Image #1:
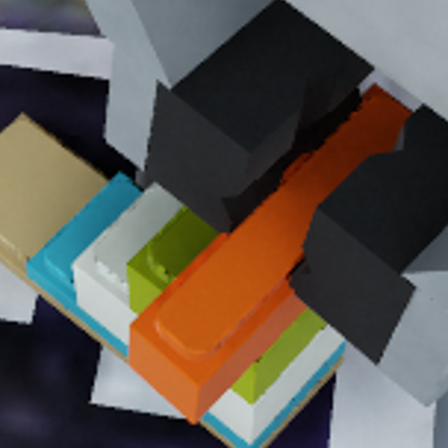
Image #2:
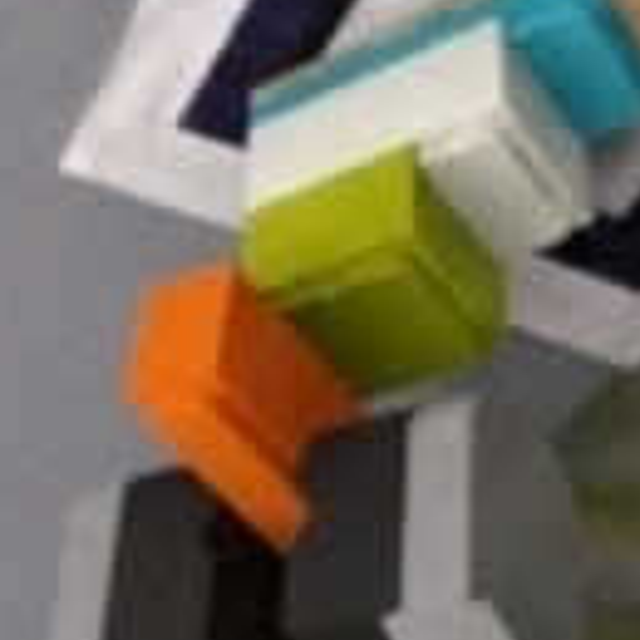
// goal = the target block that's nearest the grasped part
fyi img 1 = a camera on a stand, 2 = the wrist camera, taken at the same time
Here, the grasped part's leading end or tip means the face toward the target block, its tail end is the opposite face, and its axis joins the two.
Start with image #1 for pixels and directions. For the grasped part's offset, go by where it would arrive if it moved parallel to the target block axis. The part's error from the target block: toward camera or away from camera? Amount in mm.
Toward camera, 5 mm.

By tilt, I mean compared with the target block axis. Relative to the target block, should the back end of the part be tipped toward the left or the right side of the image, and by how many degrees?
Toward the left side, 3 degrees

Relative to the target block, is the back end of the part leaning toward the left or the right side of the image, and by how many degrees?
Toward the right side, 3 degrees

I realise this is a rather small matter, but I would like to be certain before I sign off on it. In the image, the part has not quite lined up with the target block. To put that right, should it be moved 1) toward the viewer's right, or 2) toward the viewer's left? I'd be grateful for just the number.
2

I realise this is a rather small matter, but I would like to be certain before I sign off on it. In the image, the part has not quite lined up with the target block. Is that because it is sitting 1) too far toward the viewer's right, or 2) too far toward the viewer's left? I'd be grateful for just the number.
1

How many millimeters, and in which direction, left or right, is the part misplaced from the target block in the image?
4 mm, right

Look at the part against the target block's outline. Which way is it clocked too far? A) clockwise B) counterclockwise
A

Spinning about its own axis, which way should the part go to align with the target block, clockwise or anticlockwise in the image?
It should go anticlockwise.

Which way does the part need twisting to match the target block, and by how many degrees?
Counterclockwise, 2°

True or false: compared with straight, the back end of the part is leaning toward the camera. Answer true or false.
true

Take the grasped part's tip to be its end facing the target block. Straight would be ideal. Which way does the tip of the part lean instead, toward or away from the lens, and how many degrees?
Away from the lens, 4°
